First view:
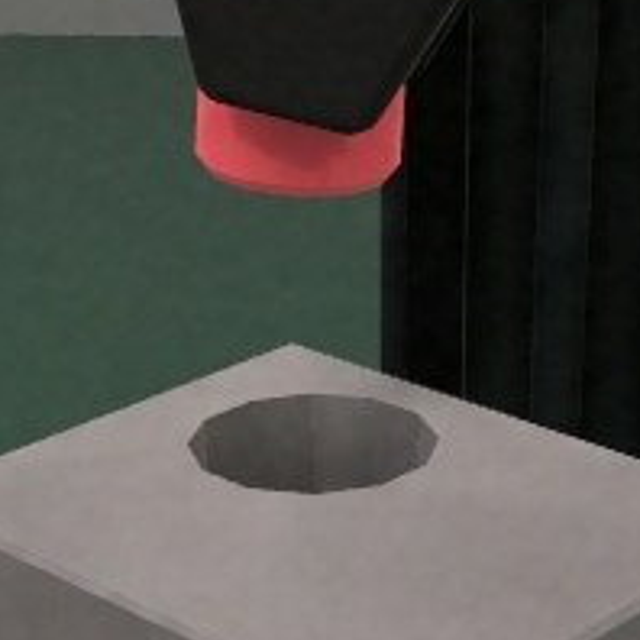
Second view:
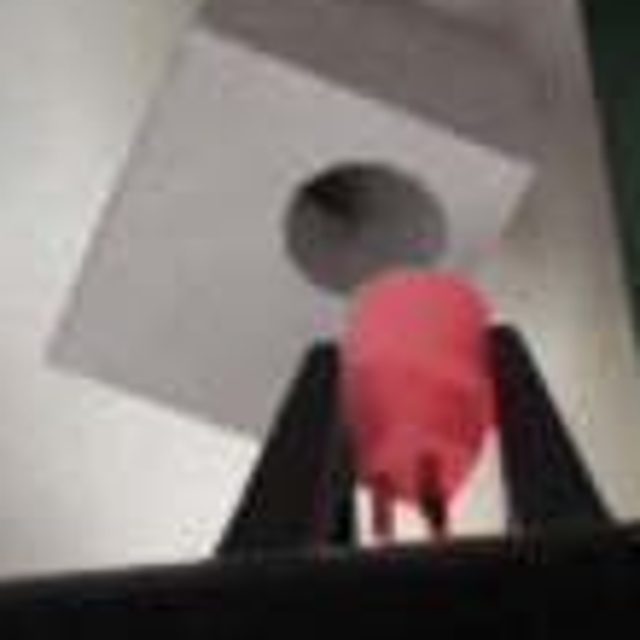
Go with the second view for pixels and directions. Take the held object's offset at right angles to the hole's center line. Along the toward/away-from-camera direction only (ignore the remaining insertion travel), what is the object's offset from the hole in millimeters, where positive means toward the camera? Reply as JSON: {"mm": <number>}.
{"mm": 3.8}
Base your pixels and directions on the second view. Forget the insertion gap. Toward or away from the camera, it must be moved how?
Away from the camera
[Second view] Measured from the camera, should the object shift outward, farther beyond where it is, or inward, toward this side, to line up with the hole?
Outward
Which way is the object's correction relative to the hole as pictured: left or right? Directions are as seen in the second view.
Left
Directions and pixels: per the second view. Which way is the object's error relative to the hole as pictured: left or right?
Right
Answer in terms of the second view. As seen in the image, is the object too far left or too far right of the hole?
Too far right
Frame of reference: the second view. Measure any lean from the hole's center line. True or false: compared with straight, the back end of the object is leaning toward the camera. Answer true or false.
false
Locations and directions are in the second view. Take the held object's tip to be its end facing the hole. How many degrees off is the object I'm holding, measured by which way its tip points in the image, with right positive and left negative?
-2°
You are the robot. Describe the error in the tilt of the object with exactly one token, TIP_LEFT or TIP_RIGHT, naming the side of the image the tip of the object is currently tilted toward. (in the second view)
TIP_LEFT
